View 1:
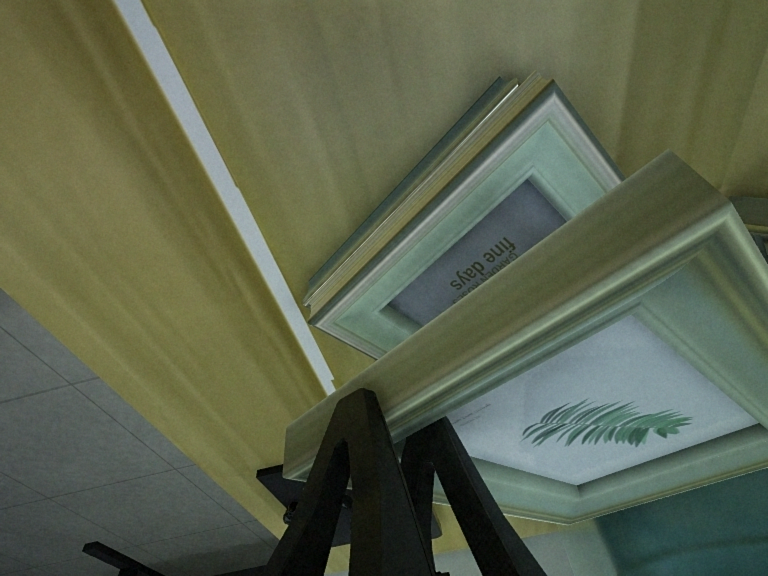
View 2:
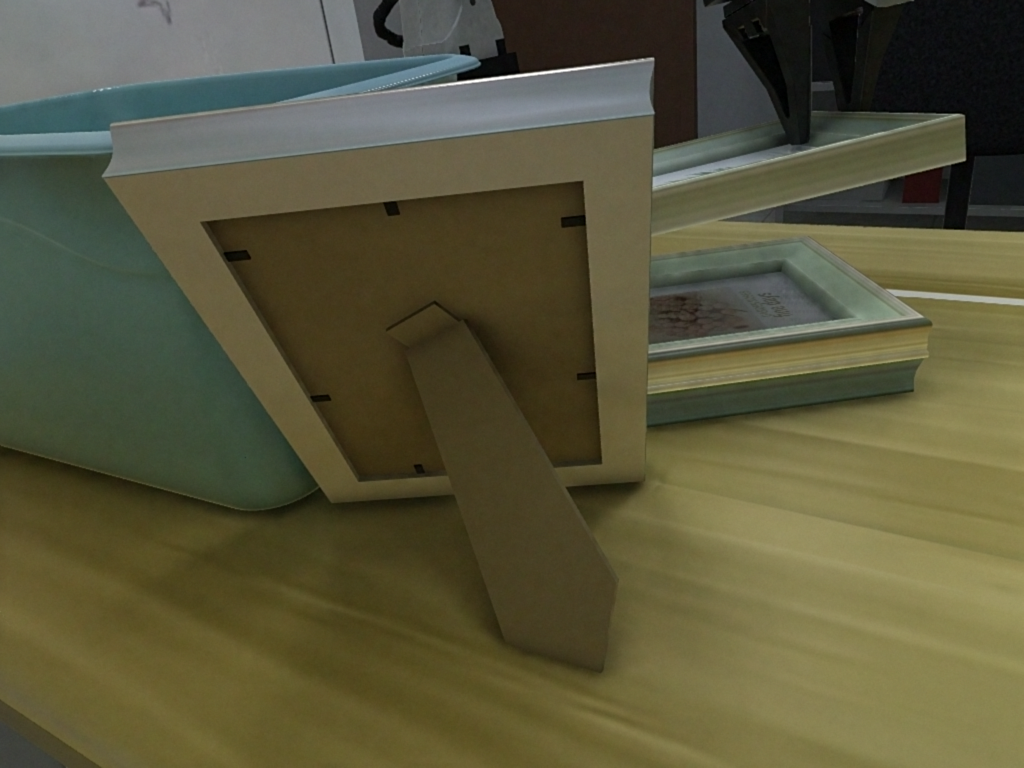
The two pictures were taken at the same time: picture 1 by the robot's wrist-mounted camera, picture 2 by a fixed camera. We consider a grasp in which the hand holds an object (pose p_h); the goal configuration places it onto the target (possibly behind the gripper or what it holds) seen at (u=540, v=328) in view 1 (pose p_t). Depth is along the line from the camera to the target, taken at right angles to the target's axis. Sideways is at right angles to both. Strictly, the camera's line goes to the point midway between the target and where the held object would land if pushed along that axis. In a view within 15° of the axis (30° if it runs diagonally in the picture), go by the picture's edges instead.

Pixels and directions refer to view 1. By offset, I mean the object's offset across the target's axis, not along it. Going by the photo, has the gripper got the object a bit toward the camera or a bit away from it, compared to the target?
A bit toward the camera, 5.8 mm.
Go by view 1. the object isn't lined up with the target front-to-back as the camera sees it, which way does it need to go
back, away from the camera
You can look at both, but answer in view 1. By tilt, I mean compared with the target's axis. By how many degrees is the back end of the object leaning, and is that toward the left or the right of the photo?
5°, toward the left.
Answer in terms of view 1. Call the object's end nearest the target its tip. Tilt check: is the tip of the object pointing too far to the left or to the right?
right
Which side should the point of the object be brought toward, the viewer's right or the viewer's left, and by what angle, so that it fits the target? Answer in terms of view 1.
The viewer's left, 5°
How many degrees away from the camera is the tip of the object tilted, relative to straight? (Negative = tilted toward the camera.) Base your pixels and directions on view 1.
-7°
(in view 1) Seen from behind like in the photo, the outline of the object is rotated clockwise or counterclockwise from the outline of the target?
counterclockwise
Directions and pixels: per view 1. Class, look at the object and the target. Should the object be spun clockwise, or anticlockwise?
clockwise
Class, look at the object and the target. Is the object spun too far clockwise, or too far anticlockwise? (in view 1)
anticlockwise
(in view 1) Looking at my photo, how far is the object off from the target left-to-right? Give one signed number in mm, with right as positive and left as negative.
-1.6 mm
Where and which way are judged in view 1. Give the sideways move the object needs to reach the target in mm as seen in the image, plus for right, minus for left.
+1.6 mm
